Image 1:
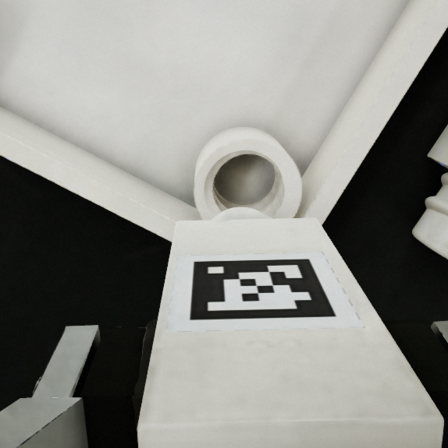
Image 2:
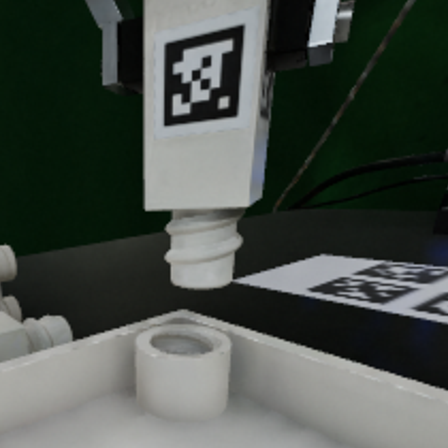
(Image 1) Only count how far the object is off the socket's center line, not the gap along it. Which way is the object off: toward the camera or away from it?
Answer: Away from the camera, 8 mm.
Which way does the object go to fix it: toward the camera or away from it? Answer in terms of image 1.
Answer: Toward the camera, 8 mm.
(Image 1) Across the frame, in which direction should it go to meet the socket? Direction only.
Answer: right
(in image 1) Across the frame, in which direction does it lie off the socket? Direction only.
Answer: left
